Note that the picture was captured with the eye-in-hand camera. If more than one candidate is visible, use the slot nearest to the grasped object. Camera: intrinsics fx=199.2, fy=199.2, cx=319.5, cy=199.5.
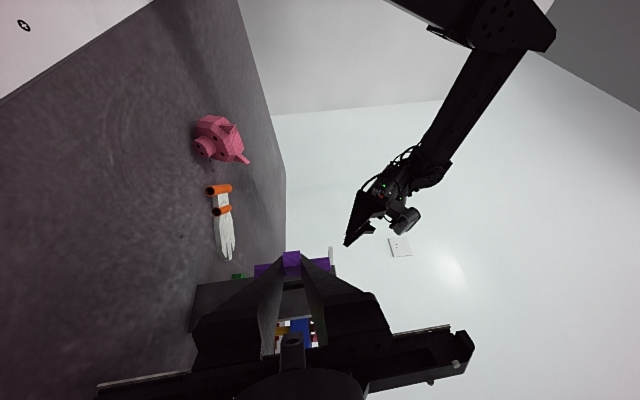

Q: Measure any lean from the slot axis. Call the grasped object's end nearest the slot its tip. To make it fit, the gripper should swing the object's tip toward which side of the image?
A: Right
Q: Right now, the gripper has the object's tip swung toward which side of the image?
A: Left
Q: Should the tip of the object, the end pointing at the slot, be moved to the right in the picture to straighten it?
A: Yes
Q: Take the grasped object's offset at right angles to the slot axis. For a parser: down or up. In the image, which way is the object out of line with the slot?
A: up
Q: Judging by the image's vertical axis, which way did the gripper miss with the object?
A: Up
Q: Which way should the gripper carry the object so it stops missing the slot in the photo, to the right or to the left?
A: It should carry it to the left.
